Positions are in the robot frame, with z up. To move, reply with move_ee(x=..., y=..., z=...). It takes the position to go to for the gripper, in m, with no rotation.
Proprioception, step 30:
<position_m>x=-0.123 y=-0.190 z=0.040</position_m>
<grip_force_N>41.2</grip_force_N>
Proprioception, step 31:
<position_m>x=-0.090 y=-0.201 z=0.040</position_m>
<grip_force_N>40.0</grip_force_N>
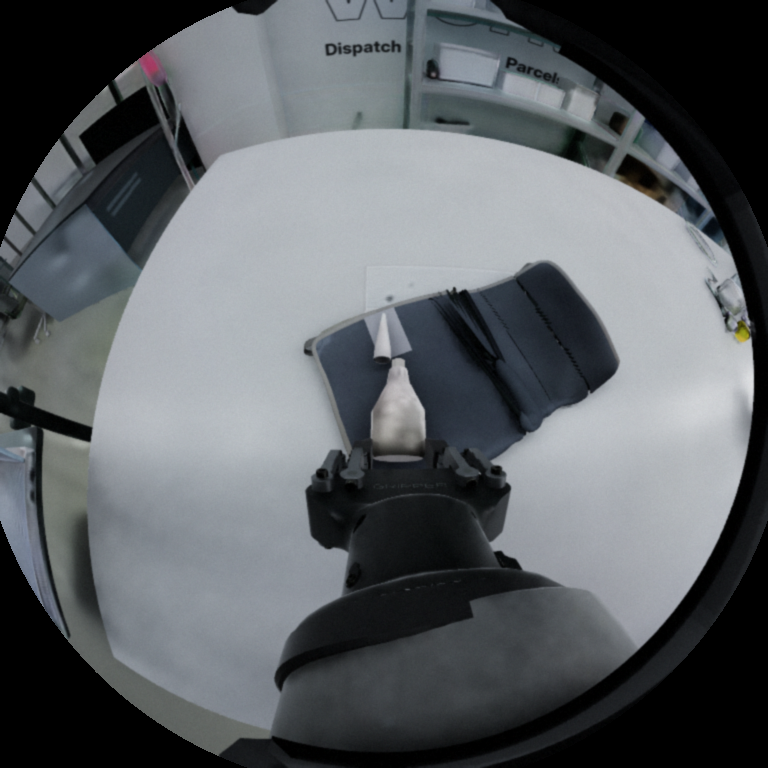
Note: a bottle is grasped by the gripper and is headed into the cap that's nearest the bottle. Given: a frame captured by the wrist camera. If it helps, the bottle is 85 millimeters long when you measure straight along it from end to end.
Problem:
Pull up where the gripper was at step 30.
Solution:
x=-0.123 y=-0.190 z=0.040
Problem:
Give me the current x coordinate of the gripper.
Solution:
-0.090 m
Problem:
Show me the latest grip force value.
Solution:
40.0 N
